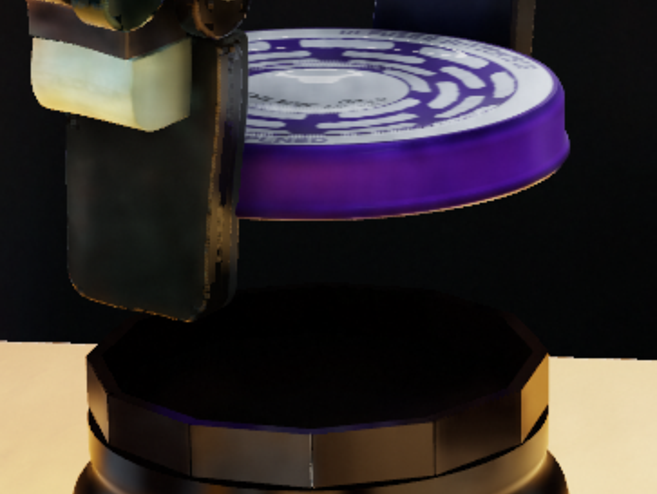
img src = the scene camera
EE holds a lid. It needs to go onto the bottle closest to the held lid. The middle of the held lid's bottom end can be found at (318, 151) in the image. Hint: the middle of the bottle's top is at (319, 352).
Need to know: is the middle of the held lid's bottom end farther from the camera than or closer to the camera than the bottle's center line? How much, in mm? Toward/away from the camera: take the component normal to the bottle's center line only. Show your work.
Leading end at (318, 151), bottle at (319, 352)
Gap along the axis ≈ 21.5 mm
Pushed straight on, it lands at (321, 304)
Its miss has a component of 47.7 px farther from the camera
Scale that way ≈ 2.42 px/mm
Offset = 47.7 / 2.42 = 19.7 mm
Answer: farther, 19.7 mm

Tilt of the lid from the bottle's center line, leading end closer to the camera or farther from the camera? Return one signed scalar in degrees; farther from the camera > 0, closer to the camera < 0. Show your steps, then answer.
Leading end at (318, 151)
10 mm back along its center line: (317, 78)
If it were straight, that would be at (317, 78)
The difference has a component of 0.2 px farther from the camera
At about 1.91 px/mm, that's 0.2 / 1.91 = 0.1 mm
Its upper end leans asin(0.1 / 10) = 1° that way, so its leading end points closer to the camera
Answer: -1

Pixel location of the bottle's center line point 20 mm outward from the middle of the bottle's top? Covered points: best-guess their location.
(317, 204)

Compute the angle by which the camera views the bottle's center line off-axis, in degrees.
71°

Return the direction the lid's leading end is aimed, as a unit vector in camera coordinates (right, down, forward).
[0.00, 0.95, 0.30]

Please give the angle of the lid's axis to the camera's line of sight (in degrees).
75°

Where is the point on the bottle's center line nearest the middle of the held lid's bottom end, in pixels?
(316, 193)
